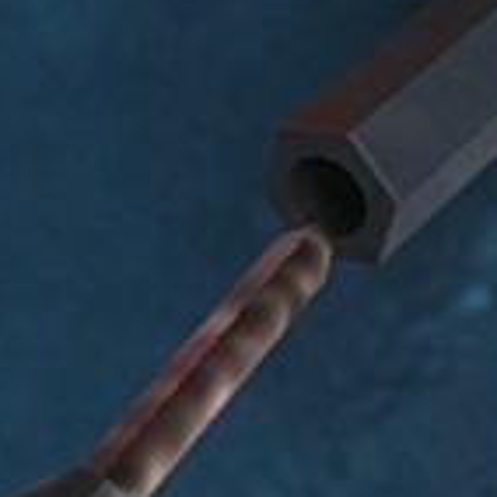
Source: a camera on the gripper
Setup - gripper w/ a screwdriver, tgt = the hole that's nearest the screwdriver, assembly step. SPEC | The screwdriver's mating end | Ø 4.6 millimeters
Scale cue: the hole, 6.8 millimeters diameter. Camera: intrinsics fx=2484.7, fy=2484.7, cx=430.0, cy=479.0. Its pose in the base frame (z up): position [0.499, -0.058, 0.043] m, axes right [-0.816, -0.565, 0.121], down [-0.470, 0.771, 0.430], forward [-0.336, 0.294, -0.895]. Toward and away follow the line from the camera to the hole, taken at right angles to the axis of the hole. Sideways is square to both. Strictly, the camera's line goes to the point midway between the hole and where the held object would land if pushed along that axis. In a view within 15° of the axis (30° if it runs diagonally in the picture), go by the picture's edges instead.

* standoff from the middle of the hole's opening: 4 mm

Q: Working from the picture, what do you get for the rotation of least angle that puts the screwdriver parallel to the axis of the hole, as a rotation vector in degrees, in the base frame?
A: [-6, 6, -1]

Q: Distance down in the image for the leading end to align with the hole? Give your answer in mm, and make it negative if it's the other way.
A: -2

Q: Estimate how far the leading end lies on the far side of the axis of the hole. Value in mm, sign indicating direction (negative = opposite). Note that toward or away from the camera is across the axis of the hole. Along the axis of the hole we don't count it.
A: -1
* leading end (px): (321,234)

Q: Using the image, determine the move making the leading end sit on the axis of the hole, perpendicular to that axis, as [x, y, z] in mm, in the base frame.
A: [1.6, 0.1, -0.8]
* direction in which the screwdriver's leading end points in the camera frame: [0.39, -0.57, 0.73]
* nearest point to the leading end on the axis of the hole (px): (301,220)

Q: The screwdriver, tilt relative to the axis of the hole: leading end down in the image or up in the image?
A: up

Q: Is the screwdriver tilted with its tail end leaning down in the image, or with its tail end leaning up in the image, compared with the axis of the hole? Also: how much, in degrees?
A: down, 5°
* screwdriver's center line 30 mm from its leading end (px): (123,470)
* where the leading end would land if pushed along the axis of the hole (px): (347,211)
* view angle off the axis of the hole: 46°
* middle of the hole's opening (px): (327,197)
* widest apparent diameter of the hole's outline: 92 px
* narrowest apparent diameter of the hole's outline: 63 px

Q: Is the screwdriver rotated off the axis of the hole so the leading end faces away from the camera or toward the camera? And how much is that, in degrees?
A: away, 7°

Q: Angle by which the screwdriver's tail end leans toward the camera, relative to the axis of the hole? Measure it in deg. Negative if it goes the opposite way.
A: 7

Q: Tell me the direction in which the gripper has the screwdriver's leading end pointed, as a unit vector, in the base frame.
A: [-0.29, -0.44, -0.85]
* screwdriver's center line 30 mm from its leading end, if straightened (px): (65,460)
